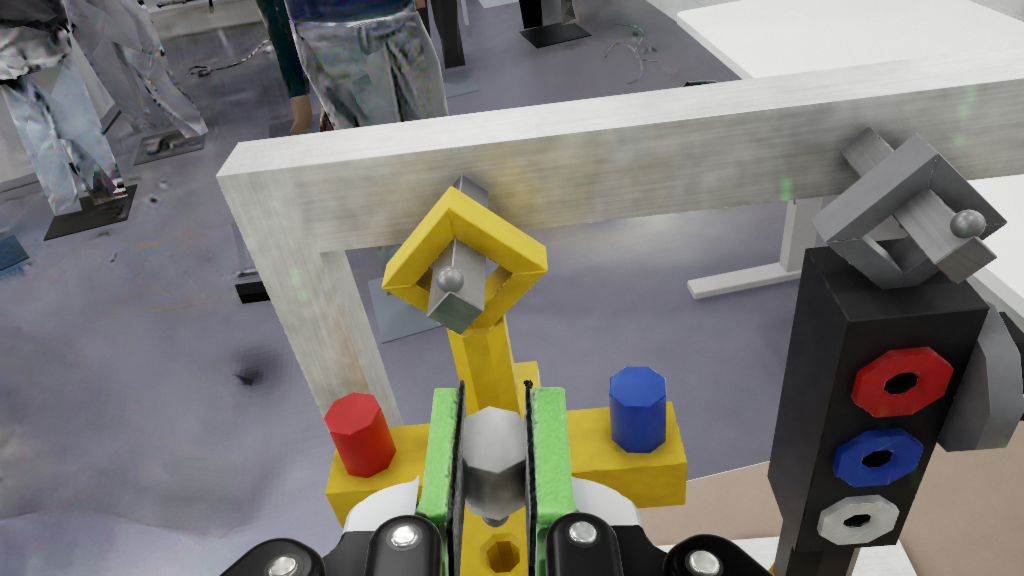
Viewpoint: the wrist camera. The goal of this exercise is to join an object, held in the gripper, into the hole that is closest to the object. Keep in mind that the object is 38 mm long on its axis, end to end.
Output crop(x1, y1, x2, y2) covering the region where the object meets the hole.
crop(410, 376, 610, 576)
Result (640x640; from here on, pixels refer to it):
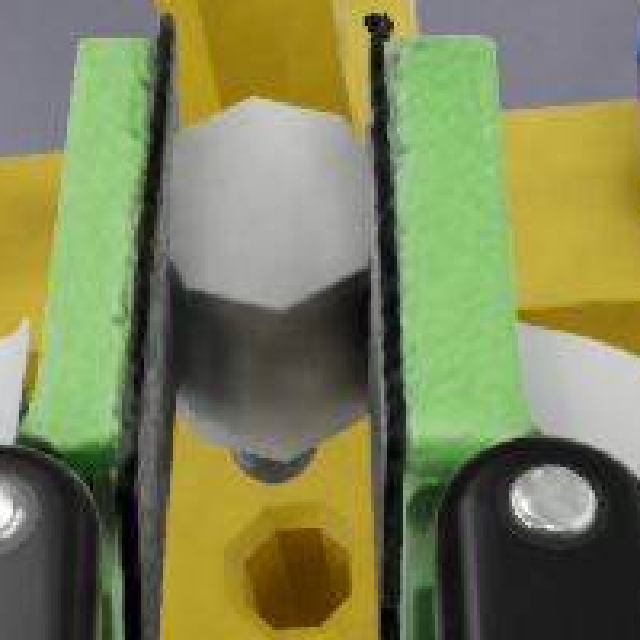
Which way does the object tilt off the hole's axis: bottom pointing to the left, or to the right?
Left
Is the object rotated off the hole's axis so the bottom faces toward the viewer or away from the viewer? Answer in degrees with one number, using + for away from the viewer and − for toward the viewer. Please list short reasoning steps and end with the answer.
If it were straight, the object would be seen about 34° from end-on
It's seen about 26° from end-on
Its top leans 34 - 26 = 8° toward the viewer, so its bottom points away from the viewer
Answer: 8
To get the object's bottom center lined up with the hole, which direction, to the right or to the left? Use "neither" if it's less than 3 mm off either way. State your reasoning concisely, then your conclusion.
Bottom at (274, 464), hole at (295, 568)
Gap along the axis ≈ 15.5 mm
Pushed straight in, it lands at (300, 571)
Its miss has a component of 4.5 px to the right
Scale that way ≈ 12.06 px/mm
Offset = 4.5 / 12.06 = 0.4 mm
Answer: neither
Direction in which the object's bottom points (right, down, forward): [0.00, 0.71, 0.70]
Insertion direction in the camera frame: [0.13, 0.78, 0.61]
